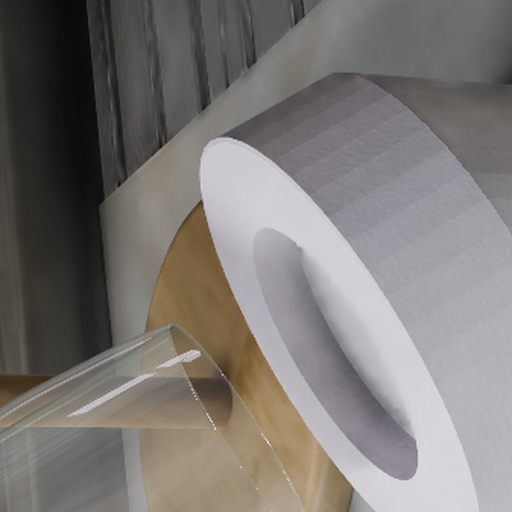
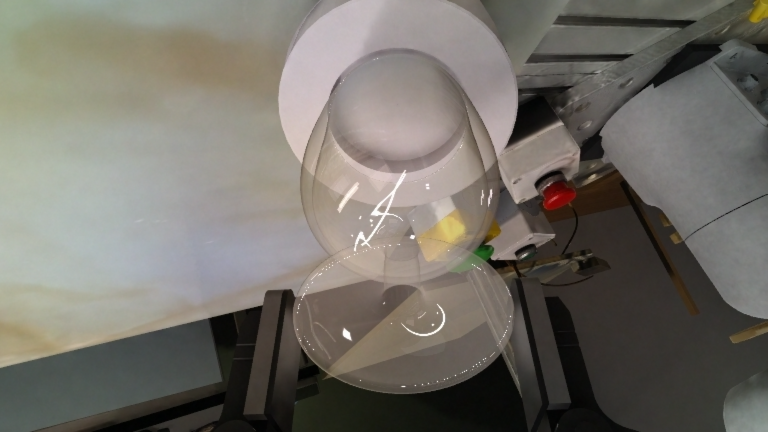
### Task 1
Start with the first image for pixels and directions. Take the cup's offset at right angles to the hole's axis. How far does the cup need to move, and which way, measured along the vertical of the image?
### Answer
4.7 mm toward the top
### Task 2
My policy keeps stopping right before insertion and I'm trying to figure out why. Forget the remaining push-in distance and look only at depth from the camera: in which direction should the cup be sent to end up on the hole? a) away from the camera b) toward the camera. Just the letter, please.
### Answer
b
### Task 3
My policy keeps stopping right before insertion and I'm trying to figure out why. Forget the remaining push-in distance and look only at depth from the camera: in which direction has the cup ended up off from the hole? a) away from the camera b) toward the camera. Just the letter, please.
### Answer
a
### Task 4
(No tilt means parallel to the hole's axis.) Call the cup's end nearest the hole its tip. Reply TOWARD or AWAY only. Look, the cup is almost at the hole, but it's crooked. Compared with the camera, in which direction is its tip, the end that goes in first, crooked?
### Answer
TOWARD
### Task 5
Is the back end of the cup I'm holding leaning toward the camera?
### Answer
No.
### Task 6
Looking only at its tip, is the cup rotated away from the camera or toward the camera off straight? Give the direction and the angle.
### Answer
Toward the camera, 5°
